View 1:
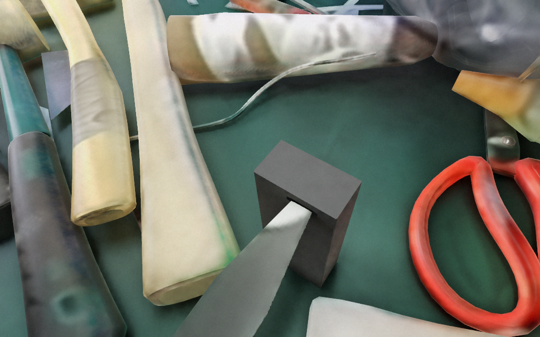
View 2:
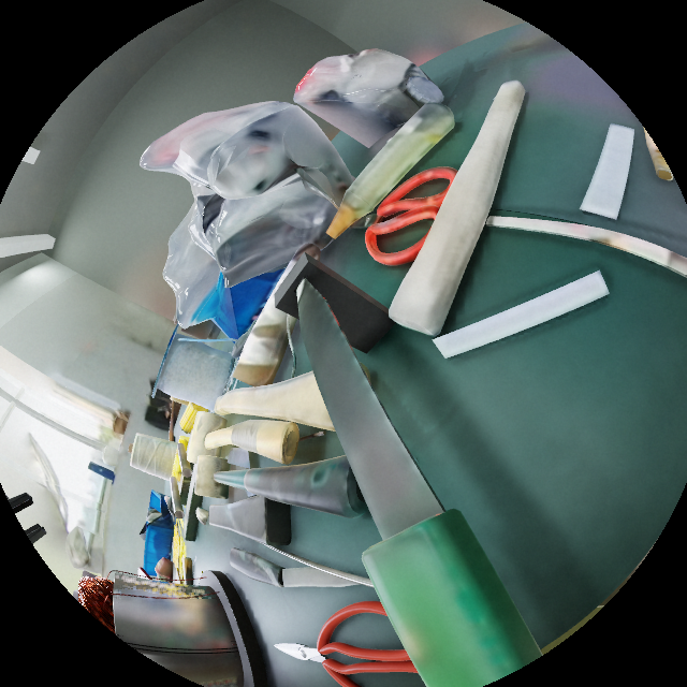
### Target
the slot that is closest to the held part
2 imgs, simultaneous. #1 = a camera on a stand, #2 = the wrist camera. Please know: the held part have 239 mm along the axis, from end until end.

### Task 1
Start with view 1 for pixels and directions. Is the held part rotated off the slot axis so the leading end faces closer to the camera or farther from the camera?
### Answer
Closer
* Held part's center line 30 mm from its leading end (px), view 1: (252, 285)
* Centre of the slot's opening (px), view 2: (301, 284)
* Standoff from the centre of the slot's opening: 0 mm
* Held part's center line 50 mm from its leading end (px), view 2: (327, 336)
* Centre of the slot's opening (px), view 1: (301, 206)

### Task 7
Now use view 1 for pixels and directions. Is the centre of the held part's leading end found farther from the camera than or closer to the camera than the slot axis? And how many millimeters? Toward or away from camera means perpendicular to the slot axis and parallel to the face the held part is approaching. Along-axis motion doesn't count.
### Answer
0 mm

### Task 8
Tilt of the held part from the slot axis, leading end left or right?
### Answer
Left

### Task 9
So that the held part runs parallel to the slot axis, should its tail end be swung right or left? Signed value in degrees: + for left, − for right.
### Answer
4
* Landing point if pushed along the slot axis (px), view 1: (301, 206)
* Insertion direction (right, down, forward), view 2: [-0.25, -0.61, 0.75]
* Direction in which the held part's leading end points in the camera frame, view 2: [-0.33, -0.59, 0.74]
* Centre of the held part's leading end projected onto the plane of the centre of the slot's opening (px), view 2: (301, 284)
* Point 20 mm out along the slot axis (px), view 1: (266, 253)
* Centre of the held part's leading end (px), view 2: (301, 284)
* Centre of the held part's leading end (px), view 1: (301, 206)
